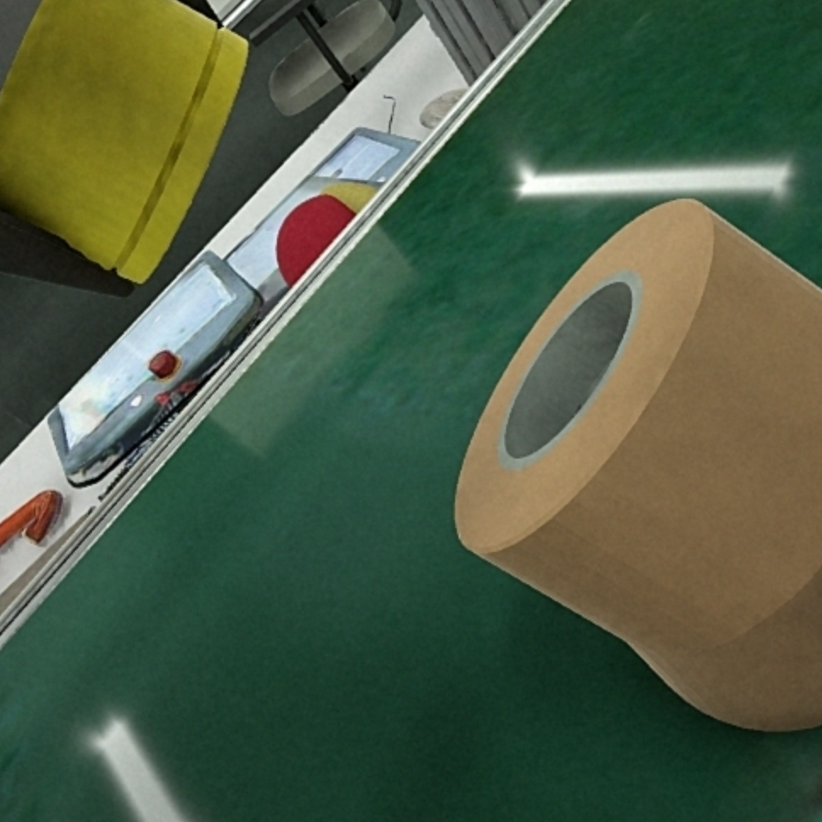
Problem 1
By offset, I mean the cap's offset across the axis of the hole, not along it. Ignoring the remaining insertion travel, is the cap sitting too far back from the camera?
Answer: No.

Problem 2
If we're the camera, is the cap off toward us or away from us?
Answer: toward us

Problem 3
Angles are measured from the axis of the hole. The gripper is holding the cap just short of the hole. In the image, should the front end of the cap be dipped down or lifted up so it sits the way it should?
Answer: down

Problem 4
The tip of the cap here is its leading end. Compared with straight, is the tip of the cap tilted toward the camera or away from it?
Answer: The tip is tilted 18° away from the camera.

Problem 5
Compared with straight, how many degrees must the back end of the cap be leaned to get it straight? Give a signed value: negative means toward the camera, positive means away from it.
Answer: +18°

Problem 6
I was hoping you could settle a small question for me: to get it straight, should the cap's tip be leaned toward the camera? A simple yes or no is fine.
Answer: Yes

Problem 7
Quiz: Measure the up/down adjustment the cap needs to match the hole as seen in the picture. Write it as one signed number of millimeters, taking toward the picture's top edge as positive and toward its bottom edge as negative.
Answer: +4.1 mm

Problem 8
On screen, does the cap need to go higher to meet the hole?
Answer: Yes

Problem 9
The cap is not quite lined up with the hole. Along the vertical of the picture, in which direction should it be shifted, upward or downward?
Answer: Upward
